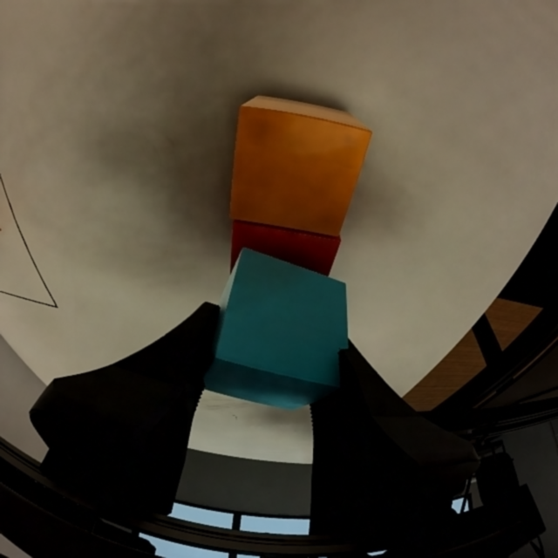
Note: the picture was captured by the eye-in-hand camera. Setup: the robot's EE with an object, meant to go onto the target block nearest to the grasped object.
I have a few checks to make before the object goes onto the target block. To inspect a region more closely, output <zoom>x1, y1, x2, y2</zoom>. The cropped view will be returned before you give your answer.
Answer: <zoom>170, 140, 460, 430</zoom>
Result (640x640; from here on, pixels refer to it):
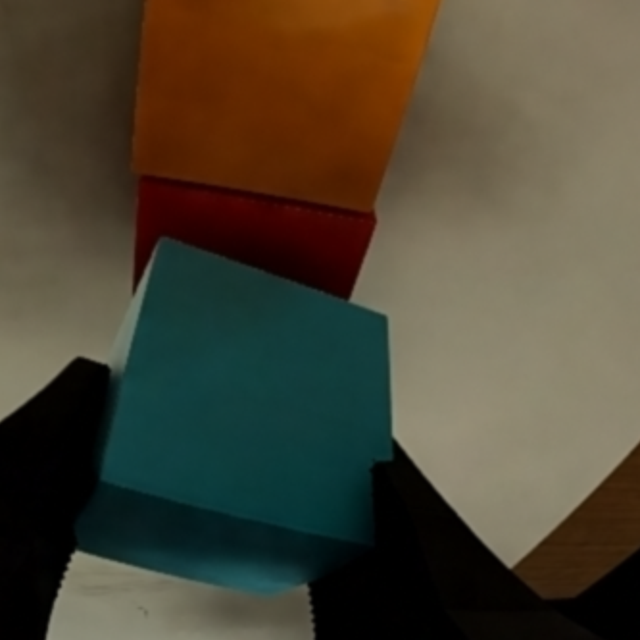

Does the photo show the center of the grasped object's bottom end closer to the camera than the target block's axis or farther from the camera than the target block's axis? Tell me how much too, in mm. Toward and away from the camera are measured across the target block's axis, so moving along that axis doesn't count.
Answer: 6 mm farther

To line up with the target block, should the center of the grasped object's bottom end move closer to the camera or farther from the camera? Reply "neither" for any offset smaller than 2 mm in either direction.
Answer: Closer

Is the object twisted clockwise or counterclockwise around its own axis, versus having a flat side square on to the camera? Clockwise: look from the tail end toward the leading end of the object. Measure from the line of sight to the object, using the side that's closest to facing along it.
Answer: Clockwise

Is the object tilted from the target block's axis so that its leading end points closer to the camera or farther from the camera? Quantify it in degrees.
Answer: 10 deg closer

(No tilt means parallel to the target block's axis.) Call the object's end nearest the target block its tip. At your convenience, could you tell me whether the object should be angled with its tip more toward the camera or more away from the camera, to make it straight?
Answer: Away

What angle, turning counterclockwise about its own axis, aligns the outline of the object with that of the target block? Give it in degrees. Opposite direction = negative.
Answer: +14

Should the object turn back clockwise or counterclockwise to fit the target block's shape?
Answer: counterclockwise

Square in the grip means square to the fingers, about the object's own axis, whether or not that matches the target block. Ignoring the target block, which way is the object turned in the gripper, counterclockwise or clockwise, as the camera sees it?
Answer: It's turned clockwise in the gripper.

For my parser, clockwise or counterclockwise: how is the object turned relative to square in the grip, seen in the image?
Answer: clockwise

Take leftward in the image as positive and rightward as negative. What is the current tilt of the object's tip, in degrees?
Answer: -2°

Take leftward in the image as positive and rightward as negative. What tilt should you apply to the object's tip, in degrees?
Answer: 2°
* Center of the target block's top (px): [240, 292]
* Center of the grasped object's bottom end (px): [234, 340]
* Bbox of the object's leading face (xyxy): [106, 232, 389, 414]
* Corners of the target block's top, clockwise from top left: [136, 180], [379, 220], [322, 381], [128, 351]
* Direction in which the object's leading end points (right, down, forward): [0.11, -0.78, 0.62]
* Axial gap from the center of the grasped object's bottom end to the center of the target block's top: 6 mm
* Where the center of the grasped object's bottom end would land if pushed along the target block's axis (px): [236, 318]
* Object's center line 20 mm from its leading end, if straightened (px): [225, 428]
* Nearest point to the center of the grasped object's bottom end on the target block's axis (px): [238, 314]
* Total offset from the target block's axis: 6 mm
